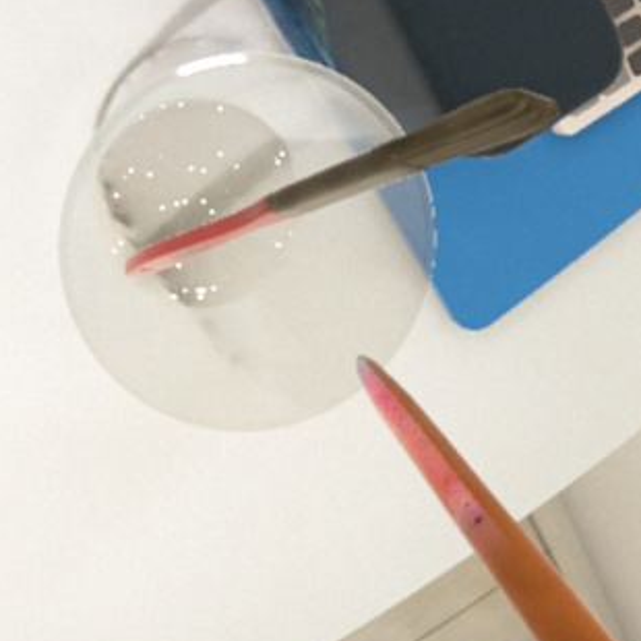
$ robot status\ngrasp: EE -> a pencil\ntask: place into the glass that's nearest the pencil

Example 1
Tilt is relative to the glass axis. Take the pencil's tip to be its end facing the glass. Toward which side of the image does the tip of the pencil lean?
Right
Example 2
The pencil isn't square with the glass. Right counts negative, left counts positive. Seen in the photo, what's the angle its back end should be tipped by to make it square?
-4°
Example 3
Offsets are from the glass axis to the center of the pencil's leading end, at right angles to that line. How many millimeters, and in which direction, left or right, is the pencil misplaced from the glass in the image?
23.7 mm, right
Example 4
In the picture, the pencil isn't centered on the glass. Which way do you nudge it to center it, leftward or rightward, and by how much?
Leftward, 23.7 mm
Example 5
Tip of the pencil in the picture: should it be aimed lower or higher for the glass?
lower
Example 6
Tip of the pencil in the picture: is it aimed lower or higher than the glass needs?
higher
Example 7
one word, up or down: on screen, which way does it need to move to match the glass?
up
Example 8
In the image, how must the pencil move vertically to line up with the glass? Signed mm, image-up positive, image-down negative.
+25.8 mm
